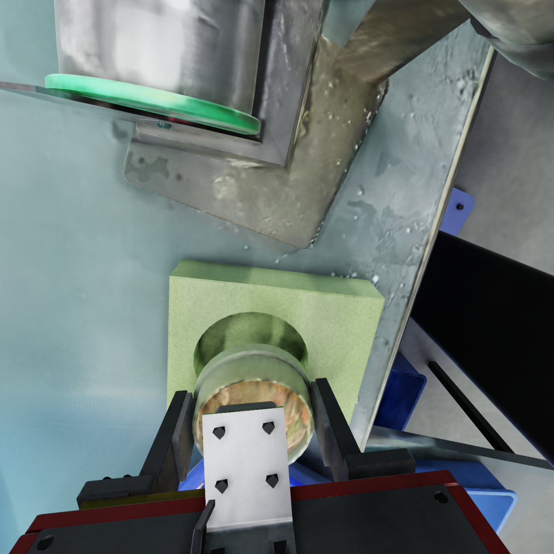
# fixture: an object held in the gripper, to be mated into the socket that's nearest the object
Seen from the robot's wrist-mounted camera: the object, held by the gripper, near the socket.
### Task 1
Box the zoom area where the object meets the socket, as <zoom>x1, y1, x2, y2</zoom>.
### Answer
<zoom>110, 270, 340, 500</zoom>
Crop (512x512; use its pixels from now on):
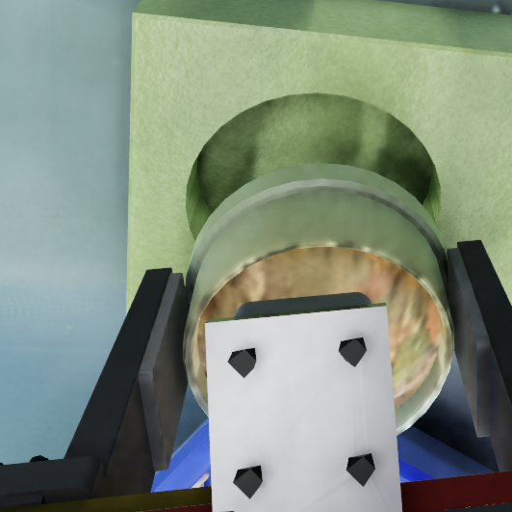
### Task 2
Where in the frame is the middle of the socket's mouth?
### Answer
(314, 207)
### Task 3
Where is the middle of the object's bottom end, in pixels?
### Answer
(319, 275)
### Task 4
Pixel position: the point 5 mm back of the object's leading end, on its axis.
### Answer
(319, 286)
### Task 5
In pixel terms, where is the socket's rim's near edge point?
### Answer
(317, 92)
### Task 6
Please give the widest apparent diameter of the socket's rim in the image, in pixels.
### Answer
255 px
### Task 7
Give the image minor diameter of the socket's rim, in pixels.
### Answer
213 px
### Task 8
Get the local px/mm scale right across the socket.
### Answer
3.4
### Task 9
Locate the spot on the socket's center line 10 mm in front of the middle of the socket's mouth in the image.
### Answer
(313, 228)
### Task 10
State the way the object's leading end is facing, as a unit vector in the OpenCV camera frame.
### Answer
[-0.08, -0.30, 0.95]
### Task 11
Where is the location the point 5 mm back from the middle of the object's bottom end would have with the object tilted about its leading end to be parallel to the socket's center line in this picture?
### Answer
(319, 287)
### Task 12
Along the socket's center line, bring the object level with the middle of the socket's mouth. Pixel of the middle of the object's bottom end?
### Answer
(320, 253)
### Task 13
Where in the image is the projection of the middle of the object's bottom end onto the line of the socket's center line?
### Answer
(314, 227)
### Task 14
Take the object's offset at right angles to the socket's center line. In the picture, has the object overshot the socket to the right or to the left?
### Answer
It has overshot to the right.
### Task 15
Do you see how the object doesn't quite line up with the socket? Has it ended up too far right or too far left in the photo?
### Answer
It's ended up too far right.
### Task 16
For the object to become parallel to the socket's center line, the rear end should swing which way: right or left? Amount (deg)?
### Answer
left, 1 degree
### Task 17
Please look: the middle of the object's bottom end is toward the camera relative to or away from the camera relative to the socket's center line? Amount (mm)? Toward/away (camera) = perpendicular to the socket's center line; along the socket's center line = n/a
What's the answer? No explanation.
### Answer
away, 16.5 mm
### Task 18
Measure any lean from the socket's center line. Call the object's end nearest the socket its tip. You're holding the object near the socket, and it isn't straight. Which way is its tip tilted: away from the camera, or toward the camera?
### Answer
away
